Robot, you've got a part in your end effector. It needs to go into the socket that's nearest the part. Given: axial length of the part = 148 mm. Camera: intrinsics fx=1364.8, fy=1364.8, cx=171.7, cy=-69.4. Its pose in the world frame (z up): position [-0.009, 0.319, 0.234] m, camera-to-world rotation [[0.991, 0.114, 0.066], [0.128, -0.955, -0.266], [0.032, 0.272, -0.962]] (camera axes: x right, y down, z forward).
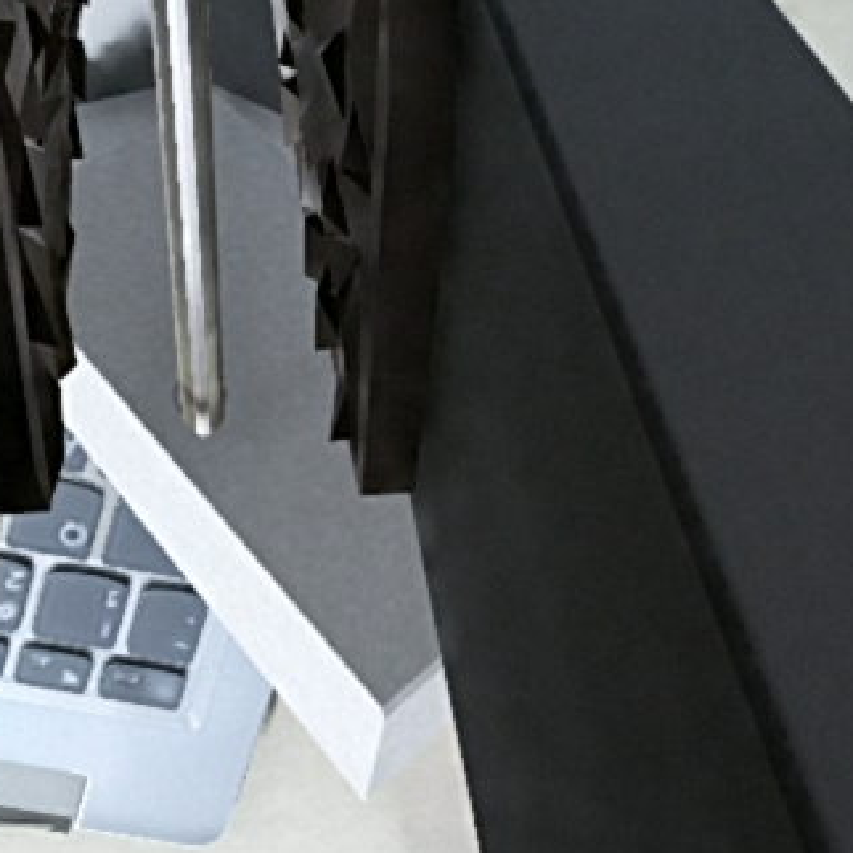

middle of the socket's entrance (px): (199, 397)
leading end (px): (205, 439)
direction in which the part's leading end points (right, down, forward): [0.05, 0.76, 0.64]
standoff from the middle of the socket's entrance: 4.1 mm
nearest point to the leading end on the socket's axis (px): (201, 373)
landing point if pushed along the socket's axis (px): (203, 463)
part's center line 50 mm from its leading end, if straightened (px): (231, 60)
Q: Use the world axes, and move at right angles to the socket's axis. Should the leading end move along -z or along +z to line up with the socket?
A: -z
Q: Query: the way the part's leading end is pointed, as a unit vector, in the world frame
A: [0.18, -0.89, -0.41]
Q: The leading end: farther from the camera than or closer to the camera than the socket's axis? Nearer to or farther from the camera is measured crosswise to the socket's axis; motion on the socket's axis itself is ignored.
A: closer
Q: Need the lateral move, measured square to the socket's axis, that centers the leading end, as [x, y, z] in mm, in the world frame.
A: [-0.4, 2.6, -7.4]
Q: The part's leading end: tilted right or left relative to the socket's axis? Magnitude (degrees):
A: right, 3.9°
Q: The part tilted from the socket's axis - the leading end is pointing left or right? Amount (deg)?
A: right, 3.9°
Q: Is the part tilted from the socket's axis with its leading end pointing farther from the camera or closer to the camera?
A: farther
